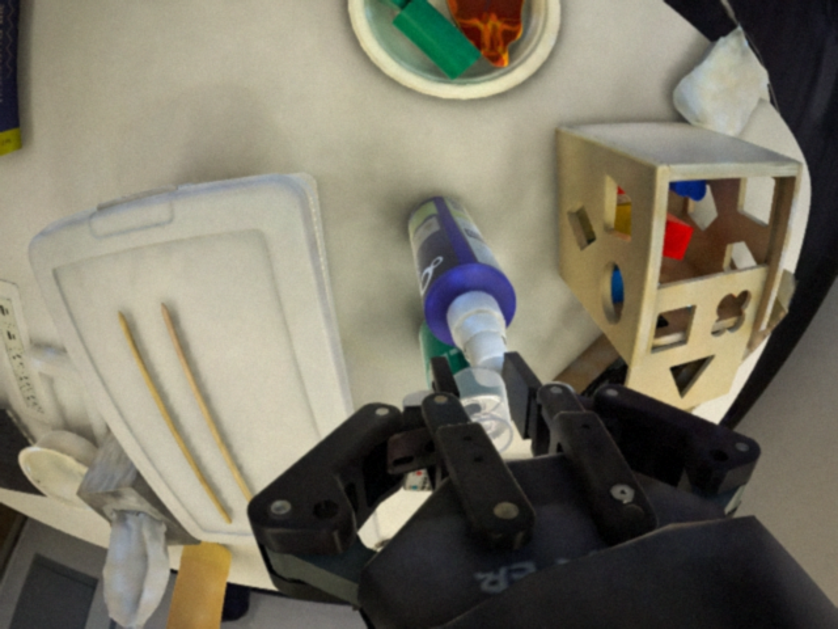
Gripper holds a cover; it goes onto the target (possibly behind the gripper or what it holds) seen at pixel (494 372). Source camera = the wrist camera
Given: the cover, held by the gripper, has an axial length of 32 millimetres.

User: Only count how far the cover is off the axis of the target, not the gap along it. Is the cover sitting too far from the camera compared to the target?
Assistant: Yes
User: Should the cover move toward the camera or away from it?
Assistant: toward
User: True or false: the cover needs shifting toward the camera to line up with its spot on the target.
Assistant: True
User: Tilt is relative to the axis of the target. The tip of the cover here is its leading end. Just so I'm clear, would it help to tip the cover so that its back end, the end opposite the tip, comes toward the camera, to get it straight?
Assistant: No
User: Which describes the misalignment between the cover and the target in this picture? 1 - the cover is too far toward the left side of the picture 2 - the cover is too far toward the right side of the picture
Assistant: 1
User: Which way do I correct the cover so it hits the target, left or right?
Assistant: right
